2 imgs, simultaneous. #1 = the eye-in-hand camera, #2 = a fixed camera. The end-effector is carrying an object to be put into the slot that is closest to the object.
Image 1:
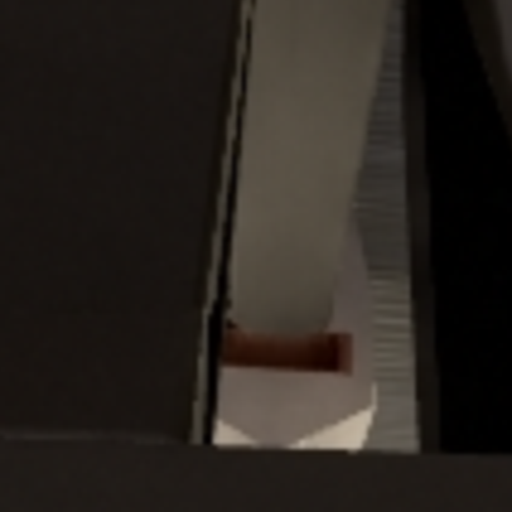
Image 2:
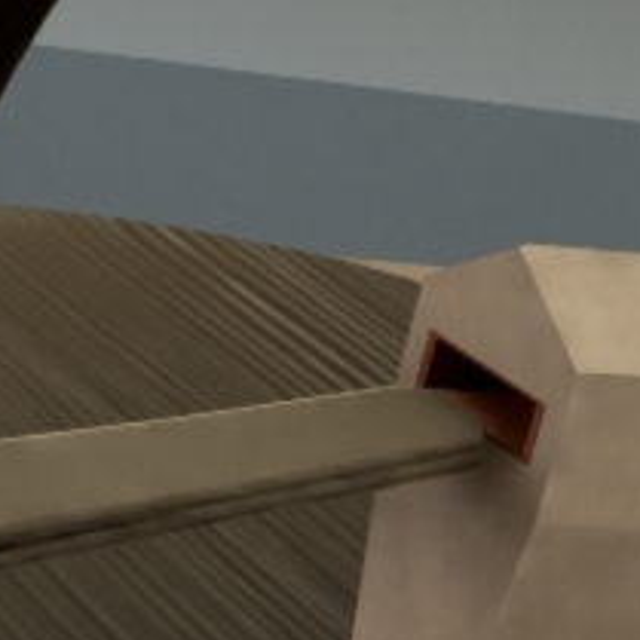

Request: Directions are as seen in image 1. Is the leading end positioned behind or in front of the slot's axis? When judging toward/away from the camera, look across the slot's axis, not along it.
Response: behind
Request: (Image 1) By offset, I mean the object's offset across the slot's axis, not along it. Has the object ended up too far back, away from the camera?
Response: Yes
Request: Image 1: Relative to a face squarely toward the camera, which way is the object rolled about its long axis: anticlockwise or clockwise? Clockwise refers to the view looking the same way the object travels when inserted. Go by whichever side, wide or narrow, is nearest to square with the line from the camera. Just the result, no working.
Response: anticlockwise
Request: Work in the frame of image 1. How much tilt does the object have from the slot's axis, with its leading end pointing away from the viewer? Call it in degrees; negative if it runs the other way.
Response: -8
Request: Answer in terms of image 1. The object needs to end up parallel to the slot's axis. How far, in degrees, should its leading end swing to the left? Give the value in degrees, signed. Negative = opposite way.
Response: 5
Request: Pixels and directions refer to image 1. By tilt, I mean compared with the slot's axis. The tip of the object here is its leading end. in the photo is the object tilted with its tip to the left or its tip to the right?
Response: right
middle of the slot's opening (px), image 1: (276, 348)
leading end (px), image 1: (278, 326)
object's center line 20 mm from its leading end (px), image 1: (296, 161)
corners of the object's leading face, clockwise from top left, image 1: (228, 313), (328, 318), (328, 338), (228, 333)
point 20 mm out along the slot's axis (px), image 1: (310, 224)
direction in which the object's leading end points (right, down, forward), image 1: [-0.09, 0.63, 0.77]
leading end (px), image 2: (461, 423)
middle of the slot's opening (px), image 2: (478, 396)
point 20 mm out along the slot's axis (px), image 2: (173, 380)
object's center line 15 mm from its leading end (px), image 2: (236, 462)
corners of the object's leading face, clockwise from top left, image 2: (422, 381), (505, 434), (500, 466), (418, 412)
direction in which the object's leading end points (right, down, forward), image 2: [0.81, -0.16, 0.57]
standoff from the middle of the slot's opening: 0.6 mm
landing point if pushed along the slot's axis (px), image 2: (470, 423)
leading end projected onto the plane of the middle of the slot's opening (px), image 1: (277, 329)
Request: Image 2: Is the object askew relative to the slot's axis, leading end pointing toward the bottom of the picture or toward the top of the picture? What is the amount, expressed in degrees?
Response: 10° up
